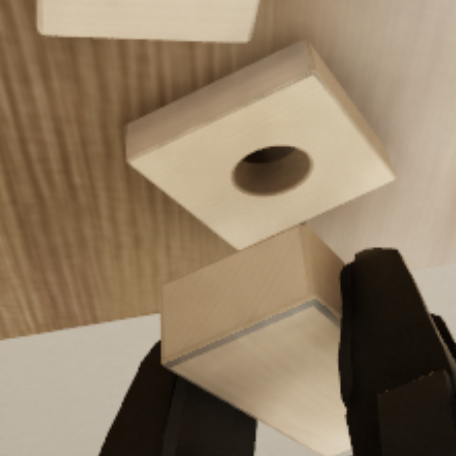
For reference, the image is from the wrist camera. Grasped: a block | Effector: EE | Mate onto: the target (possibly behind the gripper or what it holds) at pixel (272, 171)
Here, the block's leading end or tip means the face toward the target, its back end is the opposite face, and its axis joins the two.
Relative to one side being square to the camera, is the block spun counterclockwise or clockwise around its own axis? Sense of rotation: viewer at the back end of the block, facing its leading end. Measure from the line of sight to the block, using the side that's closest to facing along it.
counterclockwise

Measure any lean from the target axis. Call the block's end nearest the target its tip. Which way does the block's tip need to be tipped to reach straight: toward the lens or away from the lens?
Toward the lens, by 3.7°.

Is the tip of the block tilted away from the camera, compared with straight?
Yes

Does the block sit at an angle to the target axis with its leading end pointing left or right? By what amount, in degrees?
2.1° right

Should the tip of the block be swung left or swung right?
It should be swung left.

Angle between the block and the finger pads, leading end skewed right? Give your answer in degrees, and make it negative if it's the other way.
-0.9

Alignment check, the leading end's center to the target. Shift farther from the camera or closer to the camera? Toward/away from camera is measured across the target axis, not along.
closer

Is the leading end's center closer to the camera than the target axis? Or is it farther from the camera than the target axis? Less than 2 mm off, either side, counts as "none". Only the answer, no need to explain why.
farther

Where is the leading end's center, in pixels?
[309, 318]

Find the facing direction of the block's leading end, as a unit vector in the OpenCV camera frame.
[-0.24, -0.70, 0.67]

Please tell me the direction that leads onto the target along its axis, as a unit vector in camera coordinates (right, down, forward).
[-0.28, -0.74, 0.62]

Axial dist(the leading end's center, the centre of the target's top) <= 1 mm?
no

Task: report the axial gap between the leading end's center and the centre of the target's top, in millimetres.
34.0

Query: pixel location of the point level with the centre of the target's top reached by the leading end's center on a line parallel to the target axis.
[279, 184]

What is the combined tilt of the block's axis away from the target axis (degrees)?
4.3
